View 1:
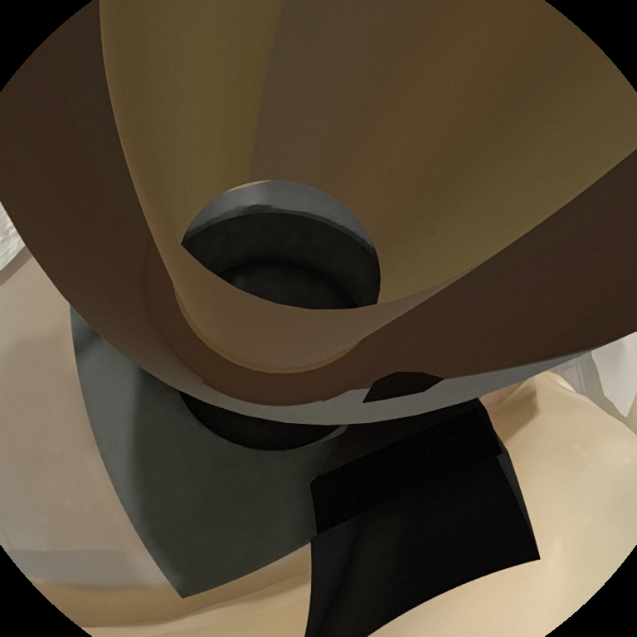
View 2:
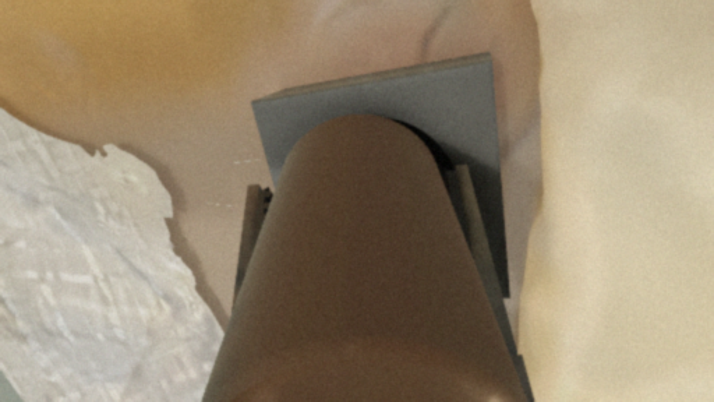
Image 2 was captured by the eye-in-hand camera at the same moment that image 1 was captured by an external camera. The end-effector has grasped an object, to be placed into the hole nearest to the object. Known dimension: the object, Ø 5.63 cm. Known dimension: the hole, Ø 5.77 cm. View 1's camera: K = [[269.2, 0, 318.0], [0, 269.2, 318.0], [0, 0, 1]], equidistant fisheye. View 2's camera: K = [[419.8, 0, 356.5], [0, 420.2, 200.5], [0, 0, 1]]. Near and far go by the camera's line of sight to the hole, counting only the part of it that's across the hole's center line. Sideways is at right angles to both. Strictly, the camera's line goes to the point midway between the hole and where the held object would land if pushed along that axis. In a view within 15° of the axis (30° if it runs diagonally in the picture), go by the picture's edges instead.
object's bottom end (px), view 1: (283, 259)
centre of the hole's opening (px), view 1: (274, 303)
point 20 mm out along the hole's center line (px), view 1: (279, 232)
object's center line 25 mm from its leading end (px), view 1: (314, 170)
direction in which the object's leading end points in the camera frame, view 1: [-0.26, 0.24, 0.94]
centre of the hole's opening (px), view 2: (379, 195)
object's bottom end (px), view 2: (360, 192)
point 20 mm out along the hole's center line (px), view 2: (366, 218)
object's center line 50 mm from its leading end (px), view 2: (361, 271)
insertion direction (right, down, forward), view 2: [0.26, -0.39, 0.89]
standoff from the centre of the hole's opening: 7 mm
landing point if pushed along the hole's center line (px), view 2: (364, 185)
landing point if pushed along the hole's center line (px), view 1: (281, 279)
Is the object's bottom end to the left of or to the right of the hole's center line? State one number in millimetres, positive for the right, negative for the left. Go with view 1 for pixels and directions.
1
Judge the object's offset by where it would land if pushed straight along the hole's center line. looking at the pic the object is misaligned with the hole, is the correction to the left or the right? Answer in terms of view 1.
to the left
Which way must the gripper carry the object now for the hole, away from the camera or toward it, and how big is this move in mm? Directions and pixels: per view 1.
Toward the camera, 6 mm.
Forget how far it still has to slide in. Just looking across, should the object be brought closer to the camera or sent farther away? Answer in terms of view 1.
closer
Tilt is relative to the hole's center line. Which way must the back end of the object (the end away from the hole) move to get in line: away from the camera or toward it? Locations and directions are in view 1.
Away from the camera
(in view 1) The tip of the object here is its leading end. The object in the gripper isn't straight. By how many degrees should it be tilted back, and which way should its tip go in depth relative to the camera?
14°, tip toward the camera
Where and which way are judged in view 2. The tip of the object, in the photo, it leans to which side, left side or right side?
left
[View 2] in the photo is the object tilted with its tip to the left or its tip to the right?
left
